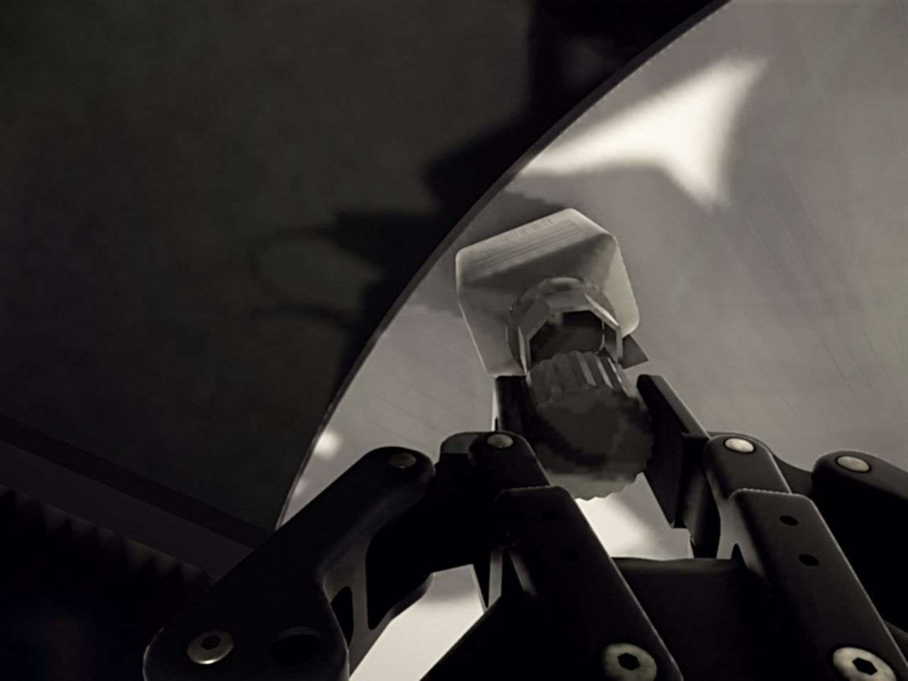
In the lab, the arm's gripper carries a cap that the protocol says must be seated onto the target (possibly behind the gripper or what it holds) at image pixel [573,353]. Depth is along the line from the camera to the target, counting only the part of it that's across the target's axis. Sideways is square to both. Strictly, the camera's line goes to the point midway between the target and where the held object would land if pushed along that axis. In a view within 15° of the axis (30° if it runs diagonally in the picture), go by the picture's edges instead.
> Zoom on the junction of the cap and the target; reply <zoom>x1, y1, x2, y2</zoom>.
<zoom>450, 210, 770, 530</zoom>
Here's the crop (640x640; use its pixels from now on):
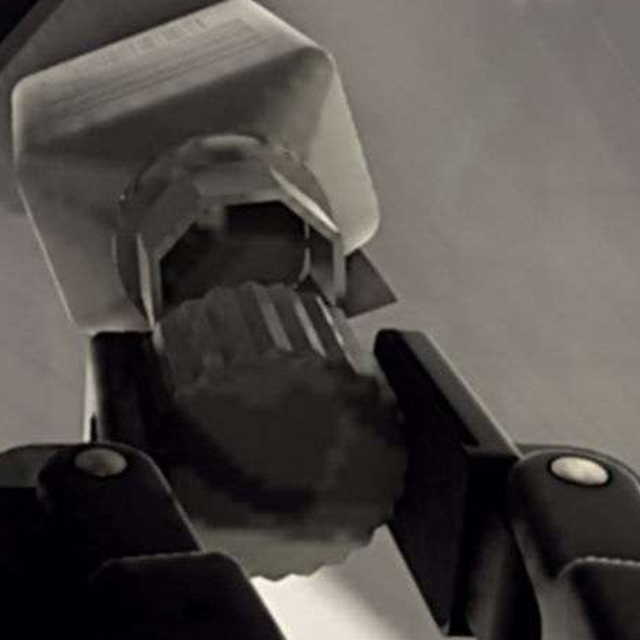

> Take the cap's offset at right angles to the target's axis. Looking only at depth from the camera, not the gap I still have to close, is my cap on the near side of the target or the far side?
It's on the far side.

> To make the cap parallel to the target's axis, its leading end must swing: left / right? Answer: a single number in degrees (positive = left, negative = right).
2.0

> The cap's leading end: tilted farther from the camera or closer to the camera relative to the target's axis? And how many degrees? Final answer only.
3.5° closer

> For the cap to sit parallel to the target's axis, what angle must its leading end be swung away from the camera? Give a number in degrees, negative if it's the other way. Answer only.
3.5
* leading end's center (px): [249, 396]
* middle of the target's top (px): [247, 287]
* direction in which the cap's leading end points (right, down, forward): [0.00, -0.38, 0.92]
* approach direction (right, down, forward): [0.00, -0.31, 0.95]
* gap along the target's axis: 5.4 mm
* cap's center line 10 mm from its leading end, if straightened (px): [263, 429]
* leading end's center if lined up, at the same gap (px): [255, 301]
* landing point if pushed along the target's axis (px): [242, 379]
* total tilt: 4.1°
